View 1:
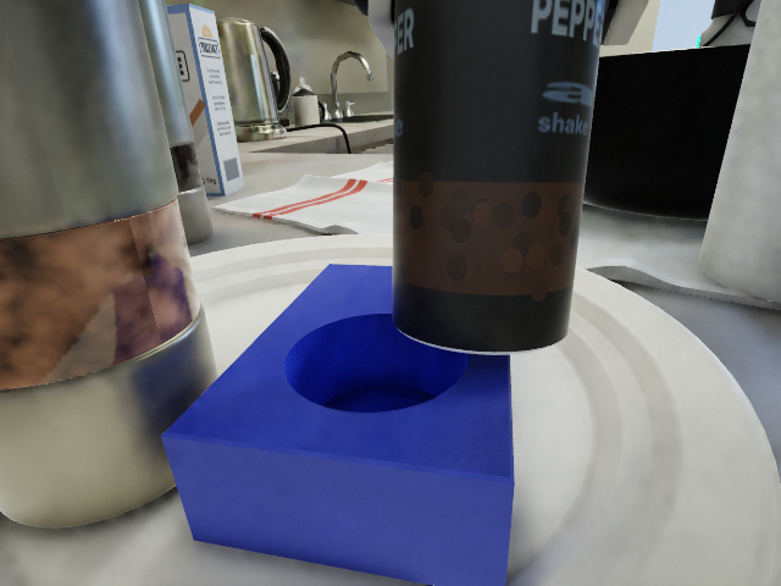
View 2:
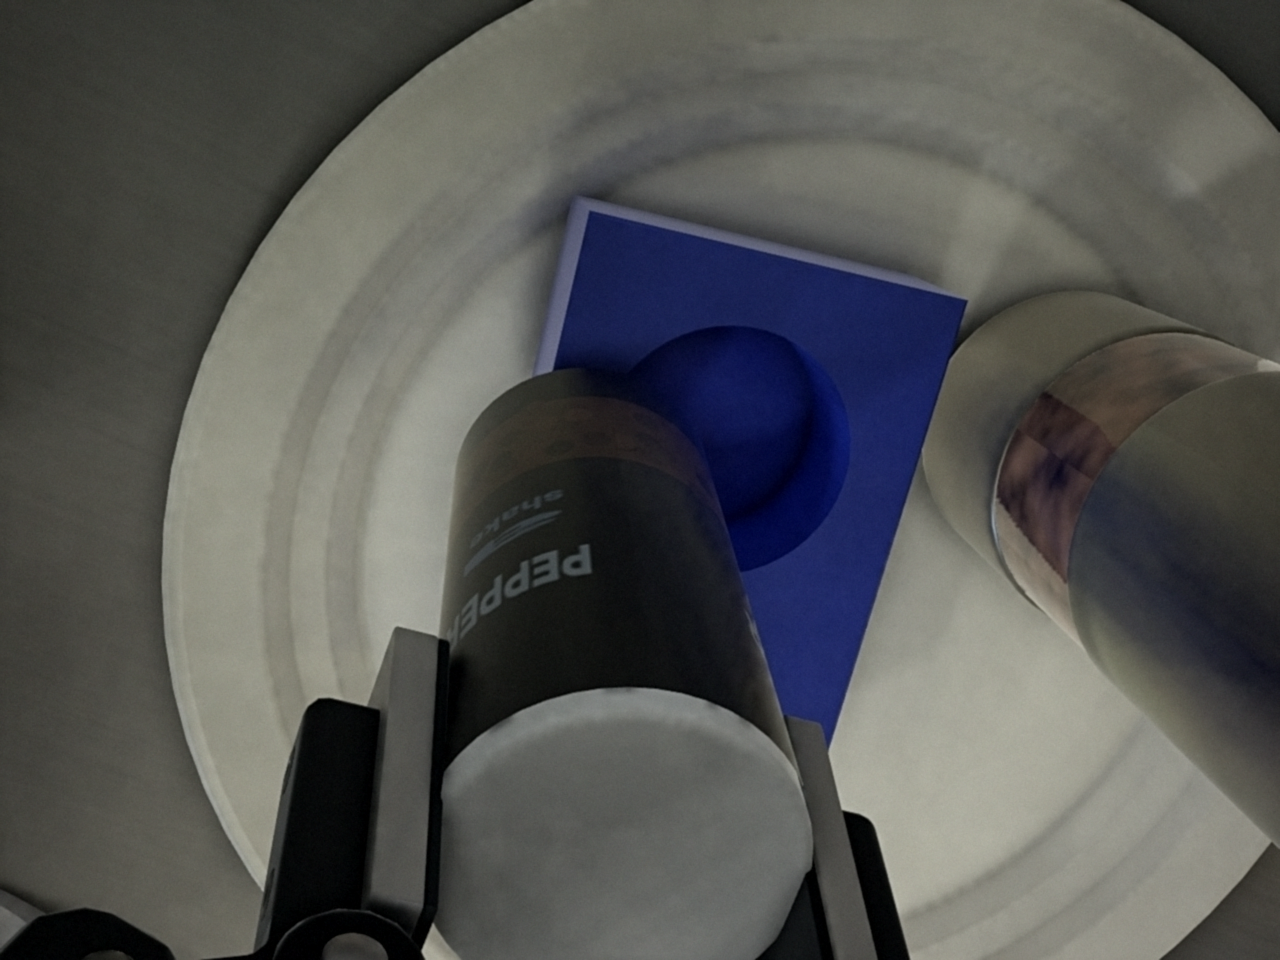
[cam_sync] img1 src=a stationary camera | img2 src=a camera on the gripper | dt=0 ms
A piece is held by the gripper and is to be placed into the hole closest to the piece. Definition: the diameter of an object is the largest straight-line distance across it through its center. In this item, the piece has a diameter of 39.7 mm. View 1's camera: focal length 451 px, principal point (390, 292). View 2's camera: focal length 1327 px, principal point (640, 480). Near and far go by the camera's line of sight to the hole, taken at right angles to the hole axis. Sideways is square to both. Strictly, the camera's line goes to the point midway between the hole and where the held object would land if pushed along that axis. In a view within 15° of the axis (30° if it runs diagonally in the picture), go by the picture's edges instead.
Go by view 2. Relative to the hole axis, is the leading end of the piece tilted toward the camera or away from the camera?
Toward

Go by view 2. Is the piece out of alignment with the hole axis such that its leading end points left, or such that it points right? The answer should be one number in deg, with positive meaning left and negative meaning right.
-7

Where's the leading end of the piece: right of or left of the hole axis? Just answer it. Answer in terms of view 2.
Left

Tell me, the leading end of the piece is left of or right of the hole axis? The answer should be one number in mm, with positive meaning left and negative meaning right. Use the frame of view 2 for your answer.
22.5
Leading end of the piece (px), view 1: (477, 323)
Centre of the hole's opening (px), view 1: (376, 354)
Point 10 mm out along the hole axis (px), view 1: (373, 315)
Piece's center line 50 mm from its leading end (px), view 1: (490, 92)
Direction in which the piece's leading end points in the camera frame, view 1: [-0.01, 0.97, 0.26]
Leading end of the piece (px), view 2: (581, 483)
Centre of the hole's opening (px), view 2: (724, 453)
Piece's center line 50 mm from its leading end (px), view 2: (598, 662)
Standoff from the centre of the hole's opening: 5.4 mm
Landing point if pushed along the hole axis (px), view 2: (578, 473)
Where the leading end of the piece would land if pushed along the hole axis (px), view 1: (476, 343)
